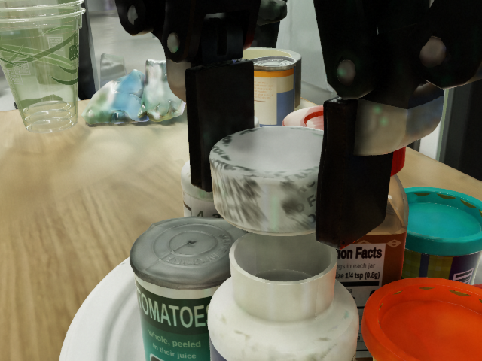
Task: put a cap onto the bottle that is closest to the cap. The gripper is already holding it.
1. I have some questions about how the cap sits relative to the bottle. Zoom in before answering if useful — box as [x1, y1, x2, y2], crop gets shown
[140, 110, 370, 340]
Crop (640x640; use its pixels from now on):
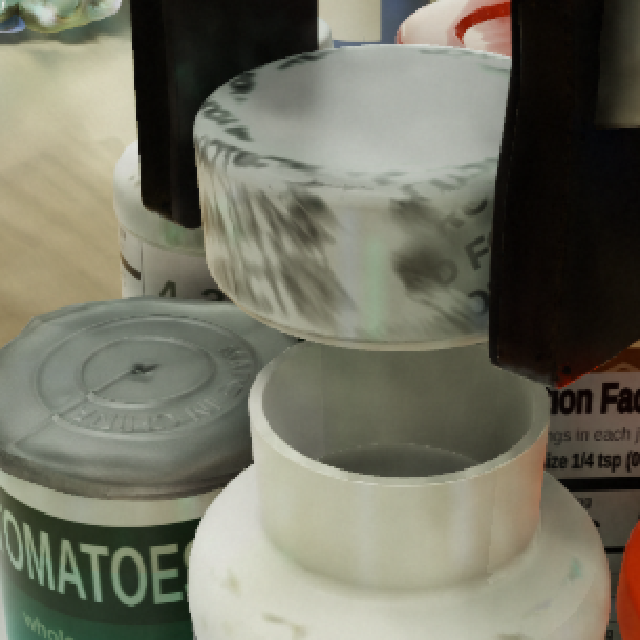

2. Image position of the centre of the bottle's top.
[398, 396]

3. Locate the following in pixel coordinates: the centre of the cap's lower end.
[395, 261]

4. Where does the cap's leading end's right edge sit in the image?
[585, 261]

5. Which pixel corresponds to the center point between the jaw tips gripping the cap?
[392, 285]

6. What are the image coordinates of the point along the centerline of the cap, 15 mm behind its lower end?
[394, 126]

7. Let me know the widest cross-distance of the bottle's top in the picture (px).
302 px

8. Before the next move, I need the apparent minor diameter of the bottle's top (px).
162 px

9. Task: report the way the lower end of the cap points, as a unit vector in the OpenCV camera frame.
[0.04, 0.90, 0.43]

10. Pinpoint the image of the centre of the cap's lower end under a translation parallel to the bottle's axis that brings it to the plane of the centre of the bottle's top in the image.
[394, 382]

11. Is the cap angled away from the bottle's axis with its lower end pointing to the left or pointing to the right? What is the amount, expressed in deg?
right, 1°

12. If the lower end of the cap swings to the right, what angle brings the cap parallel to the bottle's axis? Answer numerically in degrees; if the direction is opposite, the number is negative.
-1

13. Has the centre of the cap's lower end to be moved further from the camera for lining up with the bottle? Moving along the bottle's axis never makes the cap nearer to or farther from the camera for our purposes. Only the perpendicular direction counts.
no

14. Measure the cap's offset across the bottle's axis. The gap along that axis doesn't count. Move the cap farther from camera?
No

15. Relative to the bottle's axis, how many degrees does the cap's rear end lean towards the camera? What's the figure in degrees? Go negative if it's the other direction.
1

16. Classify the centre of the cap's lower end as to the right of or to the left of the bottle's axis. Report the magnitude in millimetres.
left, 0.3 mm
